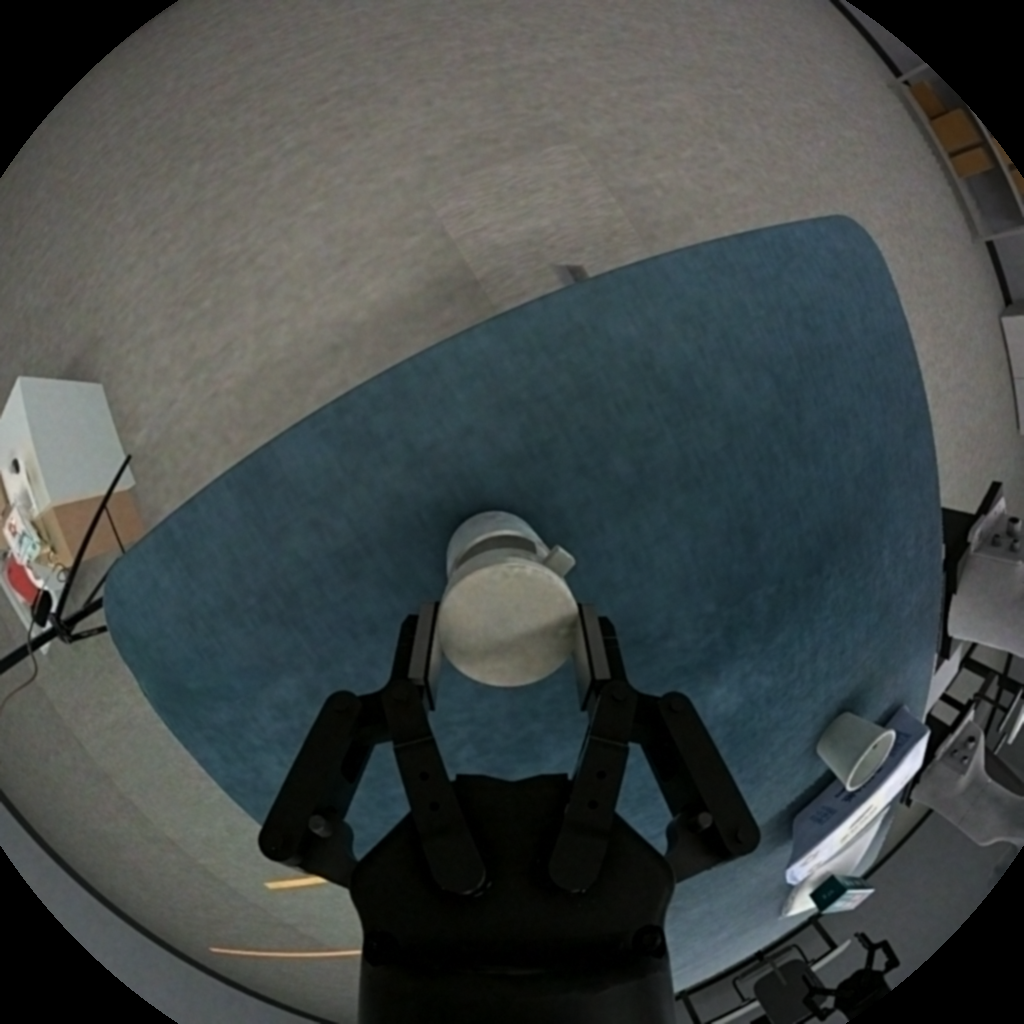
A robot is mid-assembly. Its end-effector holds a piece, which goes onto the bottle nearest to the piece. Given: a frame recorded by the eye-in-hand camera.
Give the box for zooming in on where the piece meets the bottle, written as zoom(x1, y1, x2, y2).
zoom(380, 490, 600, 710)
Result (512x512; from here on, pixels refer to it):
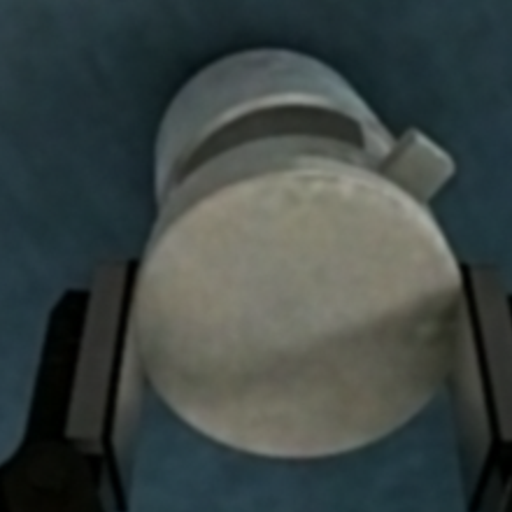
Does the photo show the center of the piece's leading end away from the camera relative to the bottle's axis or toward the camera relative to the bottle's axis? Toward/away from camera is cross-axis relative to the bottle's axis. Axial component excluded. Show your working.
Leading end at (295, 274), bottle at (290, 223)
Gap along the axis ≈ 6.0 mm
Pushed straight on, it lands at (291, 261)
Its miss has a component of 36.1 px away from the camera
Scale that way ≈ 5.03 px/mm
Offset = 36.1 / 5.03 = 7.2 mm
Answer: Away
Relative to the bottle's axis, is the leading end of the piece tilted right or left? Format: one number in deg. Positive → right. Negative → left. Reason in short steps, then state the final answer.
Leading end at (295, 274)
10 mm back along its center line: (297, 301)
If it were straight, that would be at (303, 296)
The difference has a component of 7.6 px left
At about 5.91 px/mm, that's 7.6 / 5.91 = 1.3 mm
Its back end leans asin(1.3 / 10) = 7° that way, so its leading end points right
Answer: 7
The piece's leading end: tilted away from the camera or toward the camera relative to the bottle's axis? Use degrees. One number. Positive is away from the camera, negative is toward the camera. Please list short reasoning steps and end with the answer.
Leading end at (295, 274)
10 mm back along its center line: (297, 301)
If it were straight, that would be at (303, 296)
The difference has a component of 2.3 px away from the camera
At about 5.29 px/mm, that's 2.3 / 5.29 = 0.4 mm
Its back end leans asin(0.4 / 10) = 2° that way, so its leading end points toward the camera
Answer: -2
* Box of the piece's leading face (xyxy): [147, 135, 442, 395]
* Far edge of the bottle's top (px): (330, 335)
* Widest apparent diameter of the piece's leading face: 295 px
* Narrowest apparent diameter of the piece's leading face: 260 px
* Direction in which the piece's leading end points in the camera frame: [-0.03, -0.25, 0.97]
